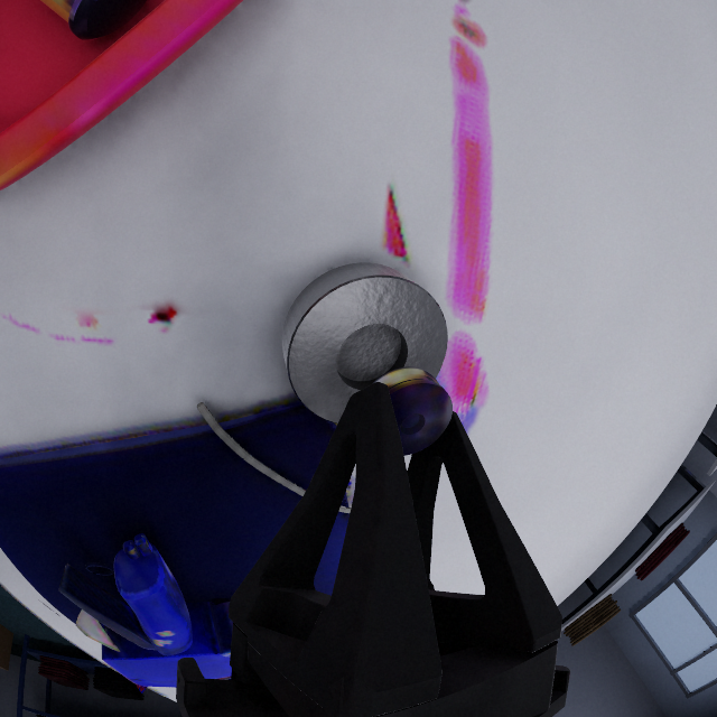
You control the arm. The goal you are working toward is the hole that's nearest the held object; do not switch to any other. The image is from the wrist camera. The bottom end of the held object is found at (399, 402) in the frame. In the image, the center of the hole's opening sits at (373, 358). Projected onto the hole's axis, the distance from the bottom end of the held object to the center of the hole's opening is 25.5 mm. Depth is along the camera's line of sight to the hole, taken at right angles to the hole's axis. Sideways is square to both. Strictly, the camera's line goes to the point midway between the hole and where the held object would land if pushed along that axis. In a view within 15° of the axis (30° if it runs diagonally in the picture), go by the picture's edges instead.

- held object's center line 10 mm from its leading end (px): (411, 421)
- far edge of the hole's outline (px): (389, 383)
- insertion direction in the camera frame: [-0.29, -0.47, 0.83]
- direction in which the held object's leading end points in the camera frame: [-0.26, -0.47, 0.84]
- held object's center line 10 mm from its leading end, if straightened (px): (411, 421)
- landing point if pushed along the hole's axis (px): (374, 364)
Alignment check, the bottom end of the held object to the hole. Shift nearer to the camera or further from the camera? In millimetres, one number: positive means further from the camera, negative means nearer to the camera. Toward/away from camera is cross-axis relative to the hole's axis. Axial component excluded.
-2.5
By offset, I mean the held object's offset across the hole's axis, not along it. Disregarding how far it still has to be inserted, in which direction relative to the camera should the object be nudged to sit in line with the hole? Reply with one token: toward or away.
toward
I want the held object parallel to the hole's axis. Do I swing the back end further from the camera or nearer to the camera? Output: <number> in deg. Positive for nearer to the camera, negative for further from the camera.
-1.1
